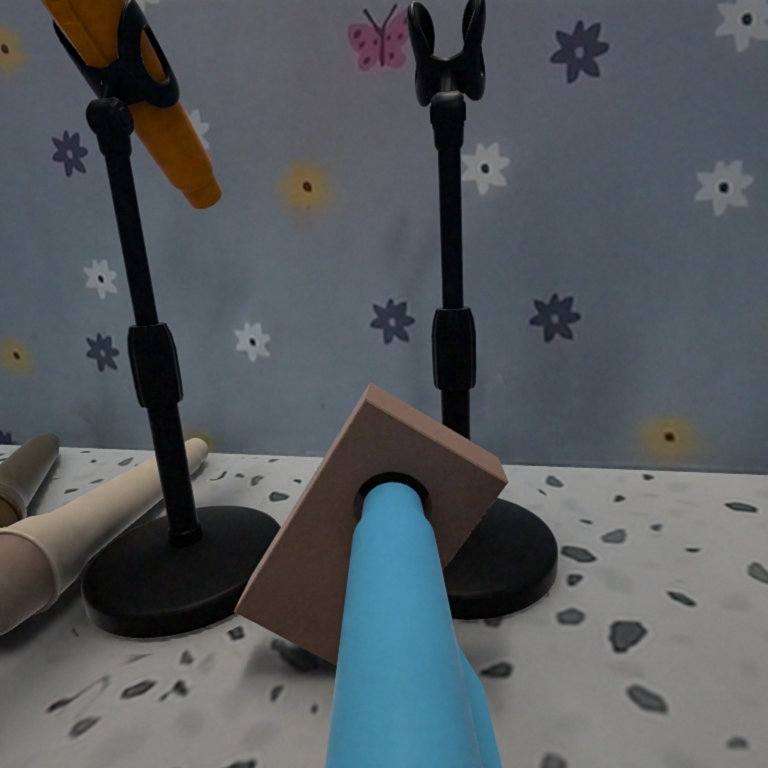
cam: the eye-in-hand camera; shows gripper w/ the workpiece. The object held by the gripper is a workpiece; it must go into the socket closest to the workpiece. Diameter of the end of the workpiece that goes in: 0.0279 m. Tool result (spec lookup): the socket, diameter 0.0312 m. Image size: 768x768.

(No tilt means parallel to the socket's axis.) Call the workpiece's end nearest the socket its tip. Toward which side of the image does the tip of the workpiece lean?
Left
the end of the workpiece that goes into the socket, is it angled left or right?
left
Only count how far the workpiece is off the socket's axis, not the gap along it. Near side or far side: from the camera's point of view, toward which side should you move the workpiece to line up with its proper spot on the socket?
Far side
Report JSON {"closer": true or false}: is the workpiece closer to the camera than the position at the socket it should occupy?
{"closer": true}
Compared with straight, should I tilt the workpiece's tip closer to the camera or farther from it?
Farther from the camera.
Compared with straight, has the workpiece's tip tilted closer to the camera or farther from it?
Closer to the camera.
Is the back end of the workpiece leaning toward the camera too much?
No
